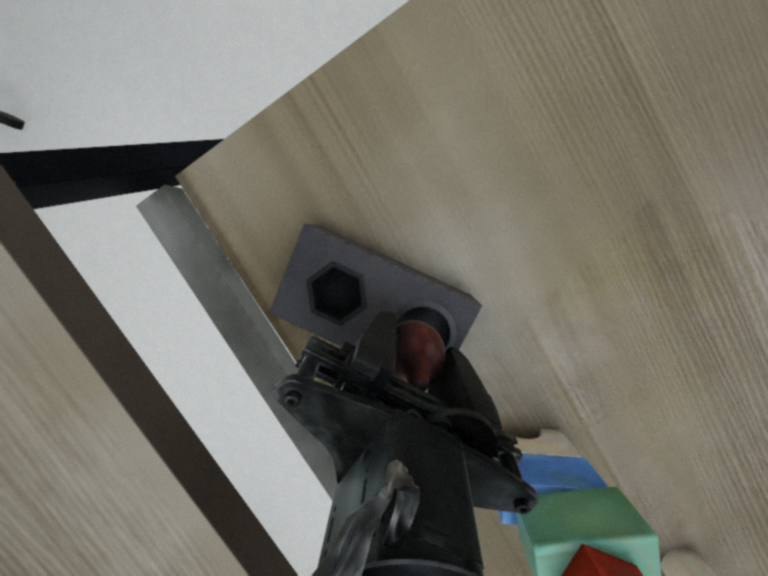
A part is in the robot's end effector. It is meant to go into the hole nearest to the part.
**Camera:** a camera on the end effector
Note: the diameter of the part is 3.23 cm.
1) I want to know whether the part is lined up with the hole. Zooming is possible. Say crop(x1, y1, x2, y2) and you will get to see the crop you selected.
crop(320, 280, 480, 440)
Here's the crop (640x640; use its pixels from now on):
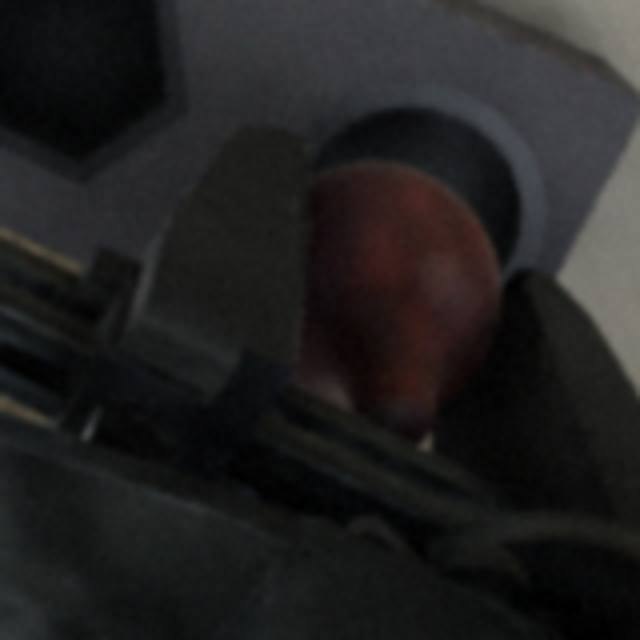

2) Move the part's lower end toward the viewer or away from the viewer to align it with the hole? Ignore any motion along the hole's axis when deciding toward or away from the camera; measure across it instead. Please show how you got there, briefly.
Leading end at (369, 254), hole at (409, 214)
Gap along the axis ≈ 23.6 mm
Pushed straight in, it lands at (368, 203)
Its miss has a component of 14.5 px toward the viewer
Scale that way ≈ 6.16 px/mm
Offset = 14.5 / 6.16 = 2.4 mm
Answer: away

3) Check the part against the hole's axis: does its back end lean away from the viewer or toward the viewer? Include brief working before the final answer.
If it were straight, the part would be seen about 20° from end-on
It's seen about 28° from end-on
Its back end leans 28 - 20 = 8° away from the viewer, so its leading end points toward the viewer
Answer: away
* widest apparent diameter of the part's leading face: 212 px
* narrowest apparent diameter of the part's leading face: 189 px
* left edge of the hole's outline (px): (299, 221)
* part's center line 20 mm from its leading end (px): (380, 332)
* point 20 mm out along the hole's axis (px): (415, 259)
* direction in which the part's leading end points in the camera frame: [0.02, -0.30, 0.95]
